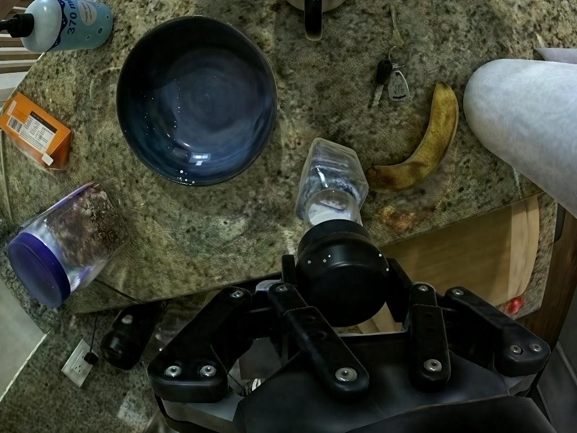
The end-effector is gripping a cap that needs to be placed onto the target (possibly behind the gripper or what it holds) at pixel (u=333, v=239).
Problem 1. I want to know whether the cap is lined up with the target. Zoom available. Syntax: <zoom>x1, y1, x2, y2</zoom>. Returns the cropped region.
<zoom>260, 170, 430, 340</zoom>
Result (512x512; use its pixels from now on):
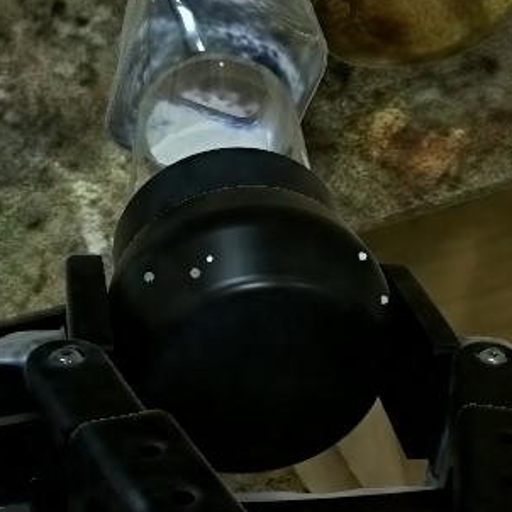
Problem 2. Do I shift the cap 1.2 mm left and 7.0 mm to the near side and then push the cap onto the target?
No. That move goes the wrong way. Swing the cap's tail end 5° left, pivoting on its leading end. Move the cap 1.2 mm left and 7.0 mm to the far side. Then guide it straight on.
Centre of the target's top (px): [221, 207]
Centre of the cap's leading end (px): [229, 250]
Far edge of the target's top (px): [225, 280]
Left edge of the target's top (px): [130, 212]
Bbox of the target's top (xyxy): [132, 128, 310, 280]
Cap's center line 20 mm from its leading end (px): [242, 310]
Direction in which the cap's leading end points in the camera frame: [0.01, -0.45, 0.89]
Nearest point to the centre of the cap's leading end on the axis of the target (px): [224, 277]
